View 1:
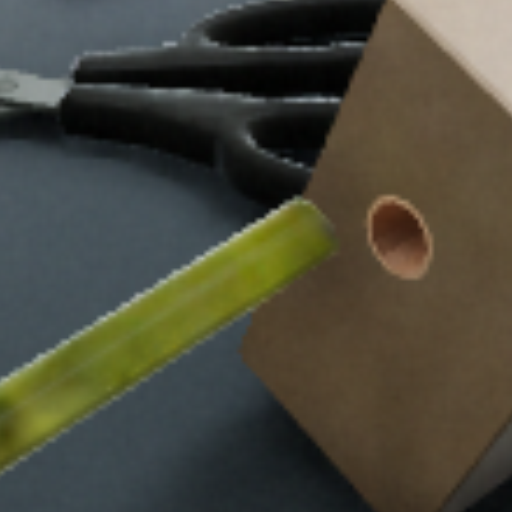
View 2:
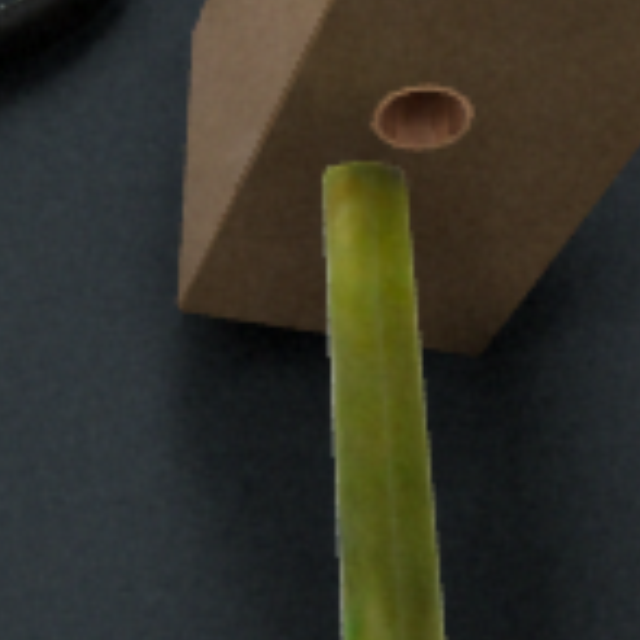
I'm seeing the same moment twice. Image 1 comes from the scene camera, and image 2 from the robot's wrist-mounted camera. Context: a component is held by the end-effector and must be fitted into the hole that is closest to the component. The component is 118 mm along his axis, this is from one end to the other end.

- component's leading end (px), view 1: (320, 223)
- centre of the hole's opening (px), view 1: (398, 238)
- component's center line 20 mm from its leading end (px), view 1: (182, 314)
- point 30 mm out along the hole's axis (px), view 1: (192, 352)
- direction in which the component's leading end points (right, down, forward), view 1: [0.73, -0.53, 0.42]
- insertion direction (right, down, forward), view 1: [0.74, -0.44, 0.51]
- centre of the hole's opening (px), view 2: (422, 118)
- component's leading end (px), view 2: (363, 167)
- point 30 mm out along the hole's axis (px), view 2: (455, 438)
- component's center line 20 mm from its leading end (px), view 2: (375, 397)
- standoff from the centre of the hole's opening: 6.3 mm
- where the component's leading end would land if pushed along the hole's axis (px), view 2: (359, 109)
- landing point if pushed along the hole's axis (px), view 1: (360, 202)
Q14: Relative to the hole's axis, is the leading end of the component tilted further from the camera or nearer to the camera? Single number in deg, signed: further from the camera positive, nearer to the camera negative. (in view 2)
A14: -7
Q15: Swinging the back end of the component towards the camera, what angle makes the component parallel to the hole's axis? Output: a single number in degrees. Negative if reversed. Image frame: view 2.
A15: 7
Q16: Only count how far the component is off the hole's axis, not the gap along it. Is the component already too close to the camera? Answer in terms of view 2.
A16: Yes
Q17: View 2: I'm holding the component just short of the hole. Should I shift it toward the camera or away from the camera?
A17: I should shift it away from the camera.
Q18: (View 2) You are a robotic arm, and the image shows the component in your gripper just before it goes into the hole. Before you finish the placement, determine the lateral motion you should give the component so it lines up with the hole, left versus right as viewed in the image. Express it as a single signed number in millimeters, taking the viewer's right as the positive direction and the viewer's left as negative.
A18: +5.9 mm
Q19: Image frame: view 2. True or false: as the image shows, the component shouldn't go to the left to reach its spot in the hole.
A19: True
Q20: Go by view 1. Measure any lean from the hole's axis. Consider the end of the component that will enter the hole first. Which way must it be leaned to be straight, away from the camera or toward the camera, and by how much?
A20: Away from the camera, 5°
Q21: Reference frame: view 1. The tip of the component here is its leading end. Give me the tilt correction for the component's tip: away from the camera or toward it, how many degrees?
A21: Away from the camera, 5°
